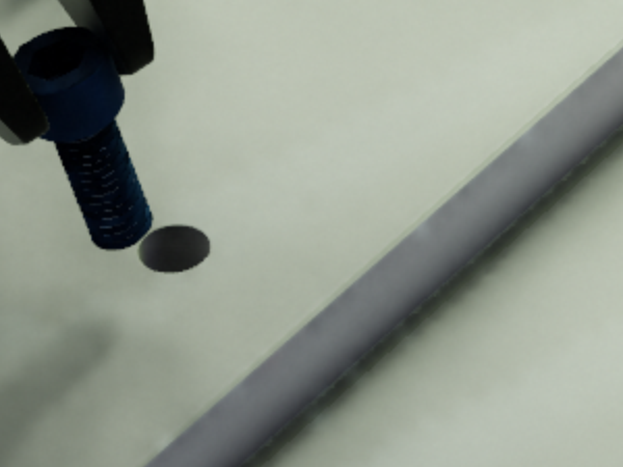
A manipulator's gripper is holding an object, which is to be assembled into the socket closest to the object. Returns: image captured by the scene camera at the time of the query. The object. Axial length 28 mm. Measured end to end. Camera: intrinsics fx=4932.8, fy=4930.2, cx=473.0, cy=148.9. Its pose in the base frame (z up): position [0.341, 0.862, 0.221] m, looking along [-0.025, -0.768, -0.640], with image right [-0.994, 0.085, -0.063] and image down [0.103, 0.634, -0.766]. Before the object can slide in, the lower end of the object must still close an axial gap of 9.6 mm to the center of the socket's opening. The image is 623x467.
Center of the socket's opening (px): x=173, y=248
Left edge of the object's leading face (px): x=91, y=238
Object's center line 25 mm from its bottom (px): x=64, y=80
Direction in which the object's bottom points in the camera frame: [0.24, 0.74, 0.63]
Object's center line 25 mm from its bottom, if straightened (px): x=100, y=73
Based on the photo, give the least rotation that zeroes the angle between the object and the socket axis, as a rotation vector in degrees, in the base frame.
[0, -10, 0]
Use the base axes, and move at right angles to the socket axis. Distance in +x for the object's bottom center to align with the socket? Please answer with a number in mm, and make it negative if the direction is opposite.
-5.6
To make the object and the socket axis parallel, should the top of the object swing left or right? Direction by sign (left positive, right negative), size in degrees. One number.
-10
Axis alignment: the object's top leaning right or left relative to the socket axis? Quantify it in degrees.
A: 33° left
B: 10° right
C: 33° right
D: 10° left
D
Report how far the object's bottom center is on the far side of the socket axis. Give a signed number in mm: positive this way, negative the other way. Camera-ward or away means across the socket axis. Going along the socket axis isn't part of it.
-6.4
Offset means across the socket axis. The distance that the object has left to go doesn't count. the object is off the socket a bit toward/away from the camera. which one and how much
toward, 6.4 mm
